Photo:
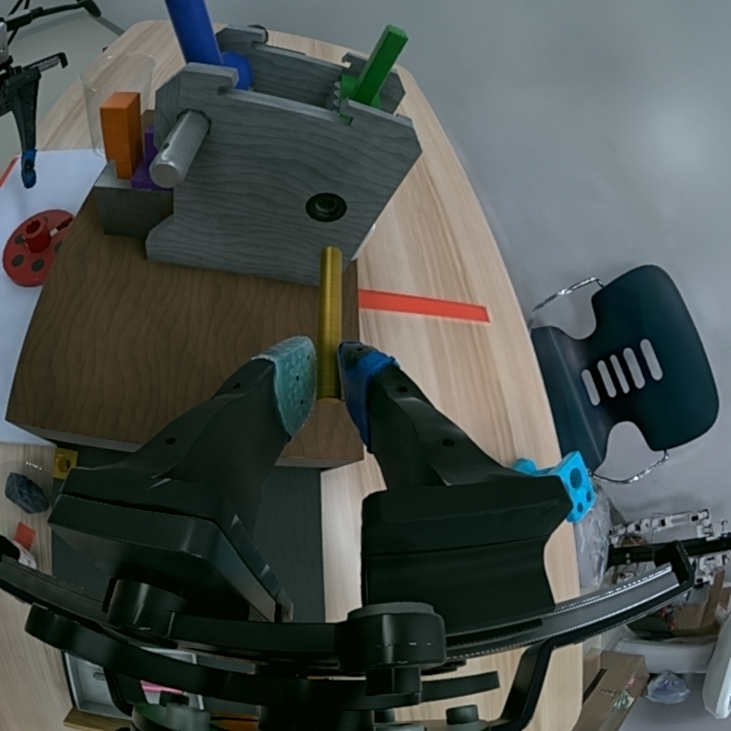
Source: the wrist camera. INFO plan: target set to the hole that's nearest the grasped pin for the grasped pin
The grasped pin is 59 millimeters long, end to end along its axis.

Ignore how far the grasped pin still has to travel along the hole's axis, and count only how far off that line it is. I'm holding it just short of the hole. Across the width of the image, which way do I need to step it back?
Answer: To the left.
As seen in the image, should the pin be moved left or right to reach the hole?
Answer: Left
